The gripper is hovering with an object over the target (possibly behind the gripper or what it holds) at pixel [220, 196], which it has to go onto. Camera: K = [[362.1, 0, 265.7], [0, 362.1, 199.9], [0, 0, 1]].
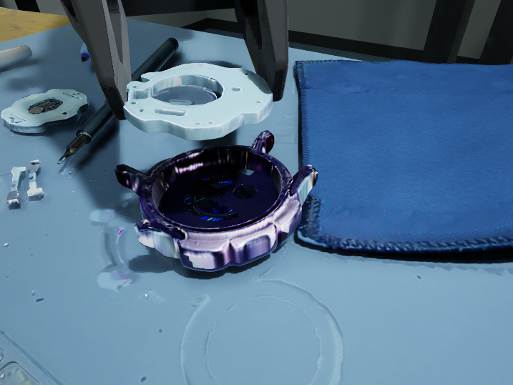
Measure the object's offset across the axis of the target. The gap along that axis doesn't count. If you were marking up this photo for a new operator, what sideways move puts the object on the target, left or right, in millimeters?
Right, 3 mm
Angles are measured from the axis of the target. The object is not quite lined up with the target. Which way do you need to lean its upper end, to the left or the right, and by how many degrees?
To the left, 2°
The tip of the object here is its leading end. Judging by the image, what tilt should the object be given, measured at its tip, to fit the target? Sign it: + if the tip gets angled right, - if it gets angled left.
2°
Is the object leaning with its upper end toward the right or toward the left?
Its upper end is leaning toward the right.
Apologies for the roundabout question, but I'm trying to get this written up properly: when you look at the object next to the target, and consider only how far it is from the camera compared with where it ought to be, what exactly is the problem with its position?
It's too far from the camera
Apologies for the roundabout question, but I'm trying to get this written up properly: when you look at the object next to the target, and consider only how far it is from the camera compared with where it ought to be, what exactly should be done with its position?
Move it closer to the camera
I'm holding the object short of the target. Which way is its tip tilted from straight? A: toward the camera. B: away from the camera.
B
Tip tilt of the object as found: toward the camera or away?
As found, the tip is tilted 2° away from the camera.
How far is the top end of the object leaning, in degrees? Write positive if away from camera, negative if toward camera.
-2°
